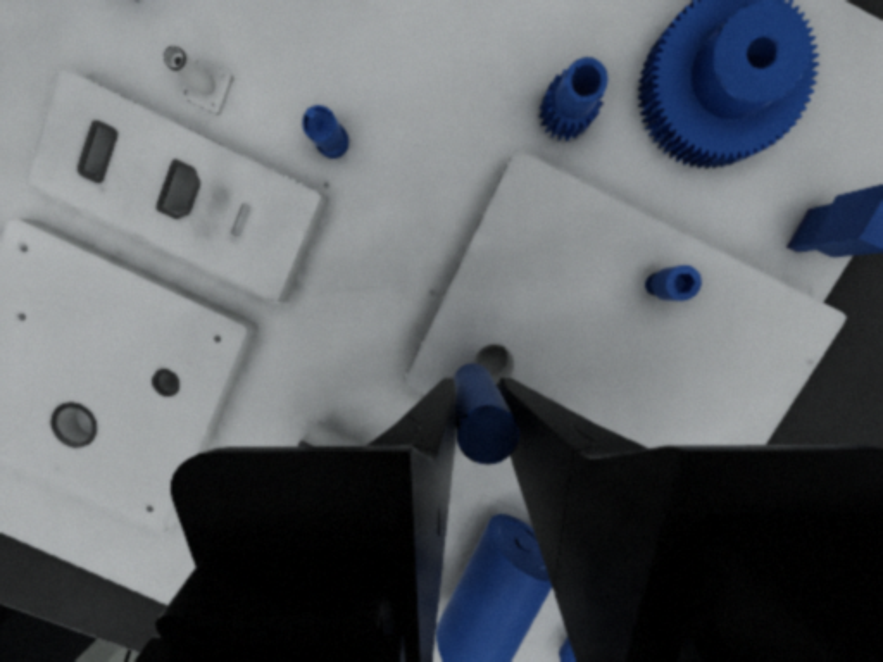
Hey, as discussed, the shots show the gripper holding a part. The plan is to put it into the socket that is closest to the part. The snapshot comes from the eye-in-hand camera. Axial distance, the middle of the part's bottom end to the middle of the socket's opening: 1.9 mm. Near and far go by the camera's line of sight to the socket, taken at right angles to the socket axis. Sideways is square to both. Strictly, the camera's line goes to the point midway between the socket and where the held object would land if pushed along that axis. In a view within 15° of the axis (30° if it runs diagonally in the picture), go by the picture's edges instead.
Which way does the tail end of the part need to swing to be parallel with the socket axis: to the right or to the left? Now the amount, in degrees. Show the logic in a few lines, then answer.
Leading end at (472, 381)
50 mm back along its center line: (490, 435)
If it were straight, that would be at (487, 435)
The difference has a component of 2.6 px to the right
At about 3.88 px/mm, that's 2.6 / 3.88 = 0.7 mm
Its tail end leans asin(0.7 / 50) = 1° that way, so its leading end points to the left
Final answer: 1 degree left
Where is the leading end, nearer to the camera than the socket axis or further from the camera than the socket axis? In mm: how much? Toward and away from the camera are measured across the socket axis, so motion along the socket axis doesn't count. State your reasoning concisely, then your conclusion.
Leading end at (472, 381), socket at (494, 364)
Gap along the axis ≈ 1.9 mm
Pushed straight in, it lands at (471, 380)
Its miss has a component of 5.5 px further from the camera
Scale that way ≈ 2.32 px/mm
Offset = 5.5 / 2.32 = 2.4 mm
Final answer: 2.4 mm further
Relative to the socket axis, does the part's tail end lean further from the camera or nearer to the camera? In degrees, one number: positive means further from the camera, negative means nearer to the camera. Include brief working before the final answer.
If it were straight, the part would be seen about 16° from end-on
It's seen about 17° from end-on
Its tail end leans 17 - 16 = 1° further from the camera, so its leading end points nearer to the camera
Final answer: +1
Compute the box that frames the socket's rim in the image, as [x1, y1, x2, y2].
[473, 344, 514, 384]
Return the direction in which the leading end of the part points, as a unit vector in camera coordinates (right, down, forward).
[0.00, -0.12, 0.99]
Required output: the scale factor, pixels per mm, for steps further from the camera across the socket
2.3
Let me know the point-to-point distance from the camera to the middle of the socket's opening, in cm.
13.3 cm
